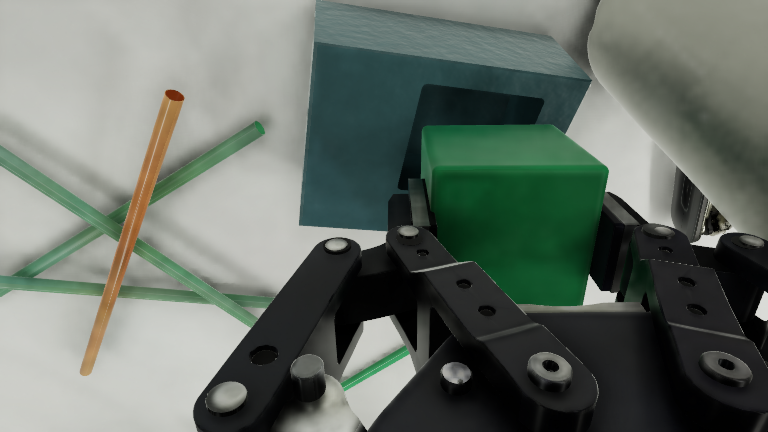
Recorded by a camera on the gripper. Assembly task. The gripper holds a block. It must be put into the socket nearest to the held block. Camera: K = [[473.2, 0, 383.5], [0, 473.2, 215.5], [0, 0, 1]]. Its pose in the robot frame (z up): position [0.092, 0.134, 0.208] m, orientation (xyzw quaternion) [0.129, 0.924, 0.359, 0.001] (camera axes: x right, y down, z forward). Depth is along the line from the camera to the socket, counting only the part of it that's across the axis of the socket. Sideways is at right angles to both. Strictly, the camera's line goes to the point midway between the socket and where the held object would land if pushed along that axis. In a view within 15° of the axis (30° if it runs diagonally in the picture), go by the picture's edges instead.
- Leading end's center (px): (482, 186)
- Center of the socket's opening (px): (466, 146)
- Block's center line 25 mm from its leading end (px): (495, 212)
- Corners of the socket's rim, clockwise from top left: (423, 83), (546, 98), (502, 198), (396, 189)
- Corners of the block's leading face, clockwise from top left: (421, 124), (554, 123), (537, 242), (419, 243)
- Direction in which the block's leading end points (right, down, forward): [0.01, -0.42, 0.91]
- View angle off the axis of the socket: 37°
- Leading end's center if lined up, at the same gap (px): (478, 176)
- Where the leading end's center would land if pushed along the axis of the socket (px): (471, 156)
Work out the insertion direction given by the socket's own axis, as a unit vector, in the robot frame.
[0.00, 0.00, -1.00]
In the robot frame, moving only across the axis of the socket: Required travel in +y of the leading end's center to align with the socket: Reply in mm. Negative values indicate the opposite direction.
-5.6
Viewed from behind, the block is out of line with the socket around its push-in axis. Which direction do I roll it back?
Clockwise
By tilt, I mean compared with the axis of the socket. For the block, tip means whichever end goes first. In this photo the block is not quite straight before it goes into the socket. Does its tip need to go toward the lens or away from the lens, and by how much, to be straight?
Toward the lens, 18°
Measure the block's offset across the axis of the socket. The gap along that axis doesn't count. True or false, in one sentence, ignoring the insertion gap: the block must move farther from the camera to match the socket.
False, it must not move farther from the camera.
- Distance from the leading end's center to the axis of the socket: 5.7 mm
